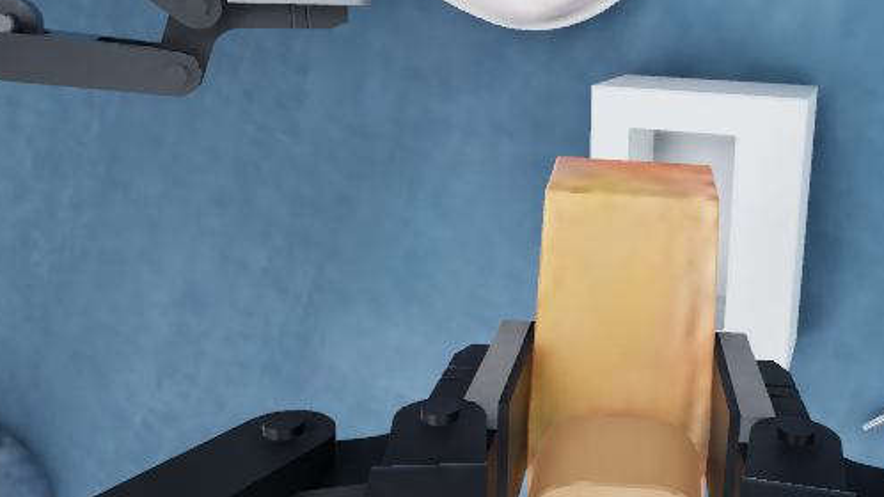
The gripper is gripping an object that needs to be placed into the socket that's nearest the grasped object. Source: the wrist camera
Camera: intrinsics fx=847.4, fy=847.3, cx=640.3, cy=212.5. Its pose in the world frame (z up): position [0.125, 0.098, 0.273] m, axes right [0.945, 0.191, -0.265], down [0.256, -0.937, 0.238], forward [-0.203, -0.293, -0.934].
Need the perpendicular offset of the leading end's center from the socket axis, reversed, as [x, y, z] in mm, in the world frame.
[-10.3, -16.0, 0.0]
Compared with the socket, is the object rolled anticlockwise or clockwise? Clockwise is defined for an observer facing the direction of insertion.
clockwise
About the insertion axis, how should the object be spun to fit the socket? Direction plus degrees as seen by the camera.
CCW 2°
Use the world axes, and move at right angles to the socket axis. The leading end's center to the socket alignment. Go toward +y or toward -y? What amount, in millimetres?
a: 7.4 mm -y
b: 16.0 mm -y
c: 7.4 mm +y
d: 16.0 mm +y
b
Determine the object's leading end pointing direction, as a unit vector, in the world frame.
[-0.27, 0.05, -0.96]
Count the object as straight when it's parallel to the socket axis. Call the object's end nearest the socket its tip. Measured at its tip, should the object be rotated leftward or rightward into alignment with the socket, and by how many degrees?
Rightward, 15°
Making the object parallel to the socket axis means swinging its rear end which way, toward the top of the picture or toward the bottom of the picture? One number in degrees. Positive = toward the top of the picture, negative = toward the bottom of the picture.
6
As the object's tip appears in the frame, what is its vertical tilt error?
Tip tilted up
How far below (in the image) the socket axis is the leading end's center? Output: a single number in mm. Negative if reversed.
-13.6
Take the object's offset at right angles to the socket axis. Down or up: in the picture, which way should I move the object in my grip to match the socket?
down
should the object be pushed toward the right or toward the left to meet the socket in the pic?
toward the left
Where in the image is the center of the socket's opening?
(677, 230)
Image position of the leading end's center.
(626, 302)
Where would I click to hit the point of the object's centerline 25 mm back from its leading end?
(622, 364)
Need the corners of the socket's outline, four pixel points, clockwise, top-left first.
(628, 127), (736, 135), (724, 331), (623, 317)
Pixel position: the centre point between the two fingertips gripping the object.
(621, 390)
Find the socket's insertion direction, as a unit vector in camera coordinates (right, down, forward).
[0.26, -0.24, 0.93]
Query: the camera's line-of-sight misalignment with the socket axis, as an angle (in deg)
20 deg
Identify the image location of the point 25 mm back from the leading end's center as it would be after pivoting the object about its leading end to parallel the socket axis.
(587, 348)
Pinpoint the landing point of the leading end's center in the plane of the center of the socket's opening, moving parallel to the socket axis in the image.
(717, 193)
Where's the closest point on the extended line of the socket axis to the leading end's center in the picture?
(567, 355)
